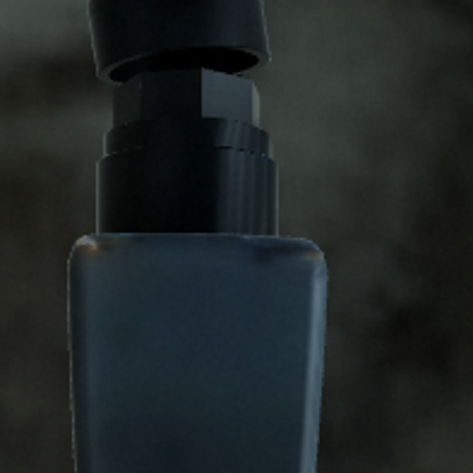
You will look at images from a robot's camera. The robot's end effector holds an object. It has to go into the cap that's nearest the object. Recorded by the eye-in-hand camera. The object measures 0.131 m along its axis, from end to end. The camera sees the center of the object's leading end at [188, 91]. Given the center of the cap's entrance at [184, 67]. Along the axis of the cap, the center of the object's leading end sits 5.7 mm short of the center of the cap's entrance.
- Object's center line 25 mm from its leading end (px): [187, 222]
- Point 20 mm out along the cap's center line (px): [197, 167]
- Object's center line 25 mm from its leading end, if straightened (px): [205, 222]
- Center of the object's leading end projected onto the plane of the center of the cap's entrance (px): [183, 62]
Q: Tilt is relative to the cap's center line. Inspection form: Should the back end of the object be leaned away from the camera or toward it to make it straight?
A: The back end should be leaned 7° away from the camera.
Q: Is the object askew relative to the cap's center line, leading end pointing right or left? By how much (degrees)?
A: 7° right
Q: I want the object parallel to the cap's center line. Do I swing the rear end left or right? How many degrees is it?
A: 7° right
